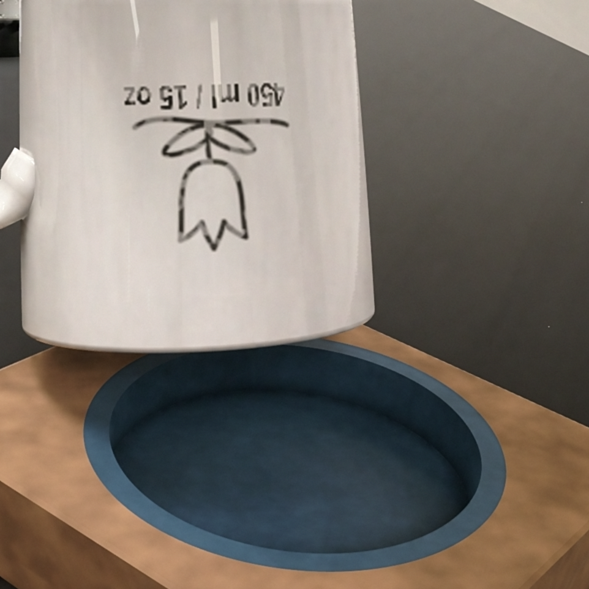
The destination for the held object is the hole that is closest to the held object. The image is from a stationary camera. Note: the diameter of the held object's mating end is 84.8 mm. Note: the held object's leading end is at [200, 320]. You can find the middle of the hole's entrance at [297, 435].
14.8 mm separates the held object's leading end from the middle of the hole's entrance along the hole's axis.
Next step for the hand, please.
Swing the held object's upper end 9 degrees right and 17 degrees to the near side, pivoting on its leading end. Move the held object 26.0 mm right and 23.8 mm to the near side. Then slide it straight in.
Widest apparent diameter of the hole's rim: 375 px
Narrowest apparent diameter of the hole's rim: 204 px
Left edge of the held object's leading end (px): [26, 325]
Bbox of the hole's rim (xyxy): [109, 344, 481, 553]
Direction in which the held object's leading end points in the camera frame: [0.03, 0.98, 0.17]
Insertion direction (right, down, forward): [-0.12, 0.88, 0.46]
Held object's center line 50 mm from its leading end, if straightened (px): [219, 125]
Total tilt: 19 degrees
